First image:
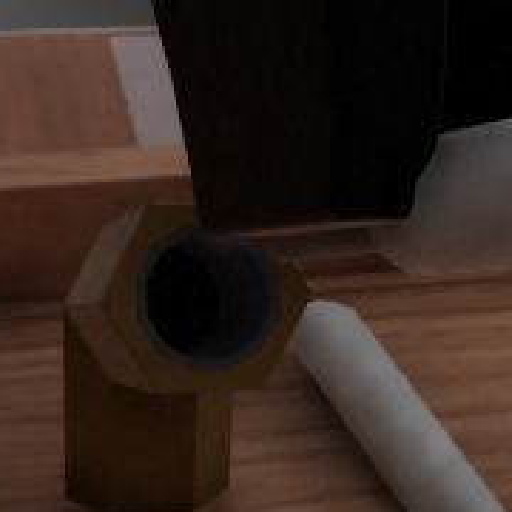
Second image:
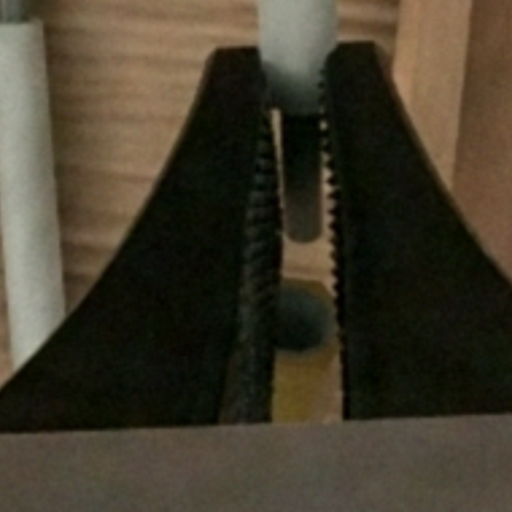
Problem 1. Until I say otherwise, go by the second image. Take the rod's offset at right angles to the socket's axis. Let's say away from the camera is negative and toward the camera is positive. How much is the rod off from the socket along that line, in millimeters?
+4.9 mm

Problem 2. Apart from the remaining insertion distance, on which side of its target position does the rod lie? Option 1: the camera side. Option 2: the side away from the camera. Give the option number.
1

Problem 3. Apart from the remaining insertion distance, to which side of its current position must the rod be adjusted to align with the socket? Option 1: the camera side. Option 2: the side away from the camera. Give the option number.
2

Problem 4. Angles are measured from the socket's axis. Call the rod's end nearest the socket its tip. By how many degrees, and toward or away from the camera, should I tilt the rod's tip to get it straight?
3 degrees, toward the camera.

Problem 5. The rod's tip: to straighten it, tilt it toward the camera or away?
Toward, by 3°.

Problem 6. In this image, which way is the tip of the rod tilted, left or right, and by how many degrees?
Right, 12 degrees

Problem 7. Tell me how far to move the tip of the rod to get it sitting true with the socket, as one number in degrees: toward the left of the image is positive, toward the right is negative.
12°

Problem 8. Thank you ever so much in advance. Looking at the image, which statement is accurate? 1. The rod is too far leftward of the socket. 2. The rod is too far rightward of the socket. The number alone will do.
1
